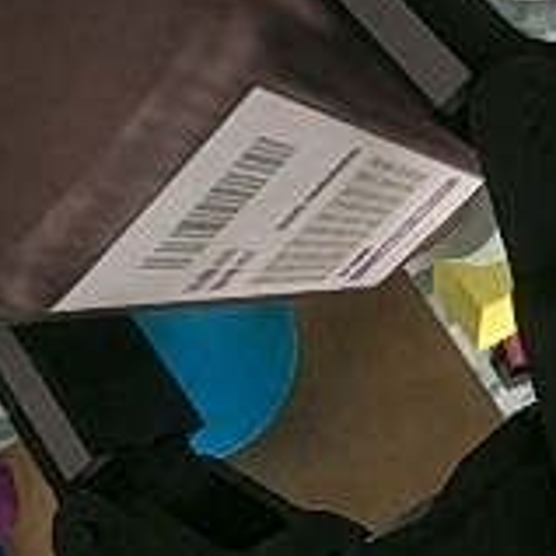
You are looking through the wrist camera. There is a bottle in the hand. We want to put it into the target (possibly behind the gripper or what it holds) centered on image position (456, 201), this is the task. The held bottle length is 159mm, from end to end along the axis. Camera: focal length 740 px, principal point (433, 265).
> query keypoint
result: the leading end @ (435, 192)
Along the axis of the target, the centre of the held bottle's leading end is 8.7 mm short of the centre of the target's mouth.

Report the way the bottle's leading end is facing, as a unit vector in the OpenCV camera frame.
[0.31, 0.01, 0.95]
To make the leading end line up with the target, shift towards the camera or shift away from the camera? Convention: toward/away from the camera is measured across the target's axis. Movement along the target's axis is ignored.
Towards
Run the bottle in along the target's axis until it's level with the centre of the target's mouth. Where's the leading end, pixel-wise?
(450, 196)
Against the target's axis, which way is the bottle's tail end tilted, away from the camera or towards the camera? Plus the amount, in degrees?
Towards, 19°
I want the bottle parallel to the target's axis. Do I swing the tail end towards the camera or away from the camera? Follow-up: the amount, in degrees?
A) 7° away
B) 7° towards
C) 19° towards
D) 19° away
D
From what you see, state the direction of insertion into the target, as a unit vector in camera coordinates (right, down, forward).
[0.59, 0.10, 0.80]
